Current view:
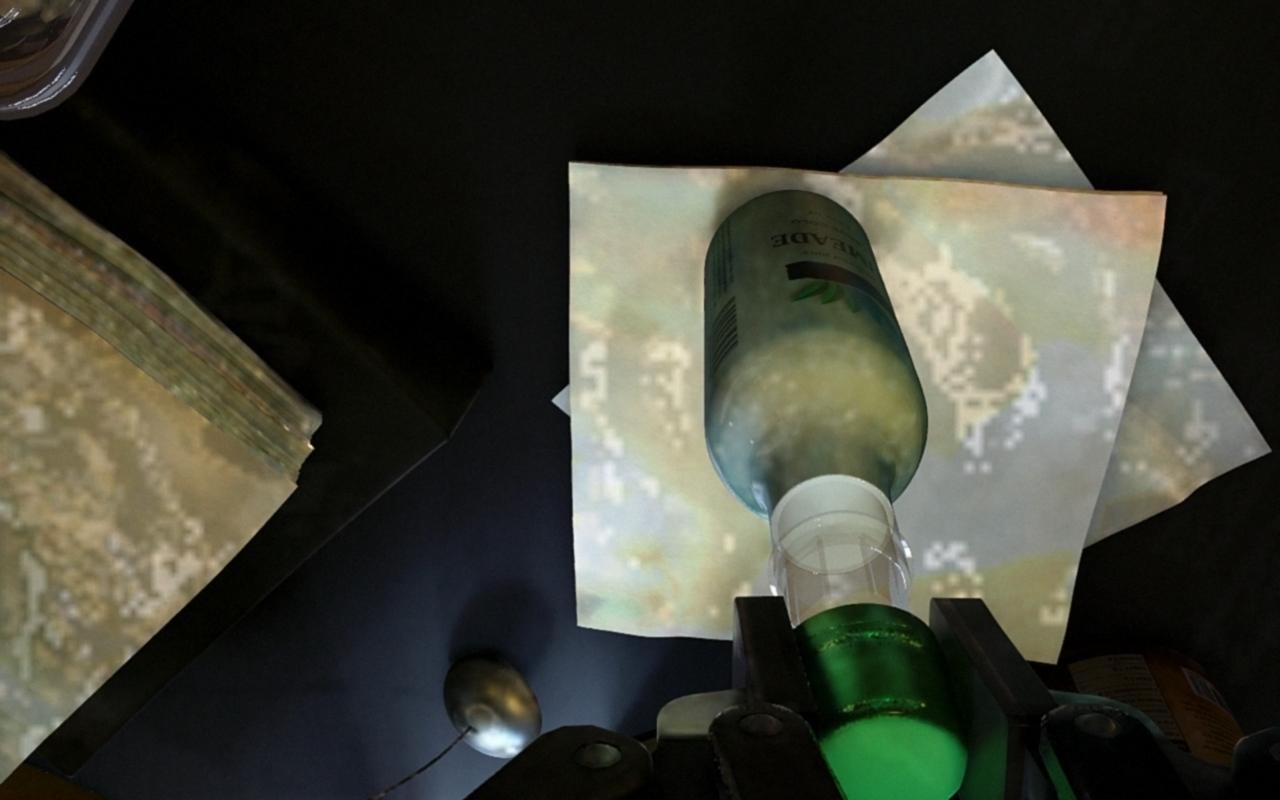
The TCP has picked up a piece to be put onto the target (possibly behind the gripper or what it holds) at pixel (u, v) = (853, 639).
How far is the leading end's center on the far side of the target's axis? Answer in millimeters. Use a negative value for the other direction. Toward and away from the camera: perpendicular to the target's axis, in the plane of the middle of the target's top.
-7.6

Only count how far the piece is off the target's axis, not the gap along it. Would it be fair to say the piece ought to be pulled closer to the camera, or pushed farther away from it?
pushed

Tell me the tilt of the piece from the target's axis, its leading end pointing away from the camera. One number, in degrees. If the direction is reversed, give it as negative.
-4

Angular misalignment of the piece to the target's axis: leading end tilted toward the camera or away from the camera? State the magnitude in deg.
Toward, 4°

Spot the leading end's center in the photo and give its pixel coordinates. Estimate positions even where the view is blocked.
(855, 664)

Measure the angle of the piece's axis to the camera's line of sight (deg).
47°

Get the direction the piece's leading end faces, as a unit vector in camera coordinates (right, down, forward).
[-0.02, -0.54, 0.84]

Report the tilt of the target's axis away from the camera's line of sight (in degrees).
42°

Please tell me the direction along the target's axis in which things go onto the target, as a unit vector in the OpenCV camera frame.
[0.05, -0.49, 0.87]

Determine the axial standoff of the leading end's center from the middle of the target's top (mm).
13.7 mm

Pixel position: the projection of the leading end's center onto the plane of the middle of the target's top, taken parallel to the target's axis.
(845, 604)

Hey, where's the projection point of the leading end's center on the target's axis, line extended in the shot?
(863, 701)

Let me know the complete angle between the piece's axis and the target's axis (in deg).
5°
